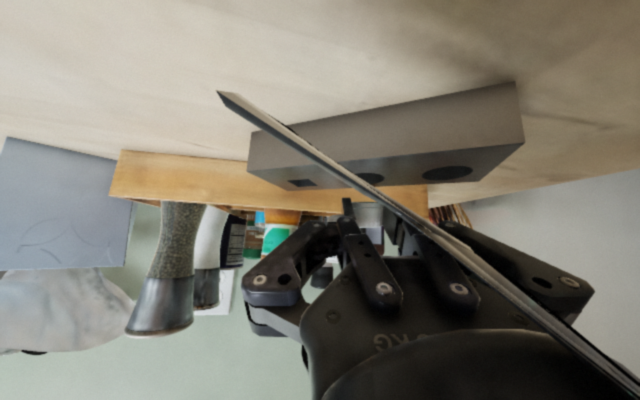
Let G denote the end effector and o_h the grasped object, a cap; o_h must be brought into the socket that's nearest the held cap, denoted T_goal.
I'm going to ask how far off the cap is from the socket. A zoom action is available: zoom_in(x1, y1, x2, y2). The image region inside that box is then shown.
zoom_in(310, 140, 410, 240)
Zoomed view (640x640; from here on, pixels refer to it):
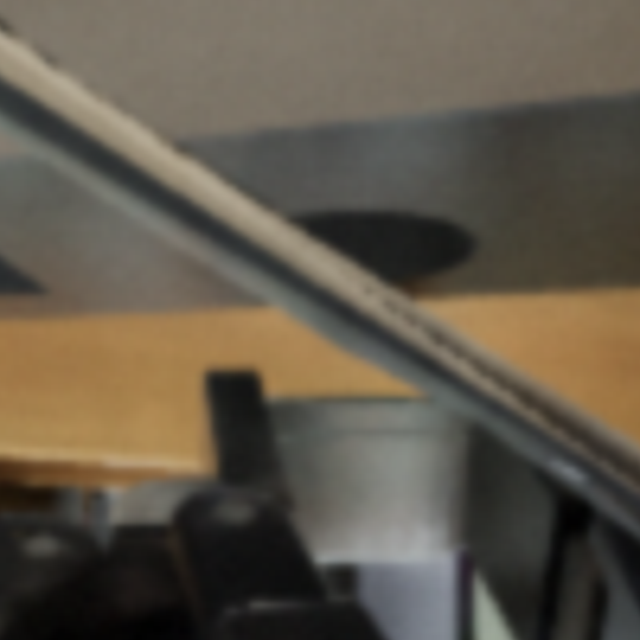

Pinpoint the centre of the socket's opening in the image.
(351, 251)

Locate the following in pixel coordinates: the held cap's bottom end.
(352, 399)

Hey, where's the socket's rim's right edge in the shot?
(478, 249)

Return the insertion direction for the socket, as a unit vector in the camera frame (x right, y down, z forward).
[0.05, -0.98, 0.20]

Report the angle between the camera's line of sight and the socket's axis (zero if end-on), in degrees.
72°

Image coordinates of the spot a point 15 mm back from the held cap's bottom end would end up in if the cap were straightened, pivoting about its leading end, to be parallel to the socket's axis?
(351, 514)

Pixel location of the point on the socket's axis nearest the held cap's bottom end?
(350, 391)

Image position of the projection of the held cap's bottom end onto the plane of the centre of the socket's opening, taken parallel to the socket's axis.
(353, 262)

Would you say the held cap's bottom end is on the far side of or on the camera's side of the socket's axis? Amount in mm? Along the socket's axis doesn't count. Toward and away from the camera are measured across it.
Hard to tell from this view: probably between 3.0 mm to the camera's side and 8.0 mm to the far side. A closer look or another angle would help.

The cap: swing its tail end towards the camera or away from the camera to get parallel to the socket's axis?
towards

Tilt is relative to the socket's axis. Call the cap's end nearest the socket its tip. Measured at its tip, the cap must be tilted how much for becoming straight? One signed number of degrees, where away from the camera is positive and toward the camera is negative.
+13°
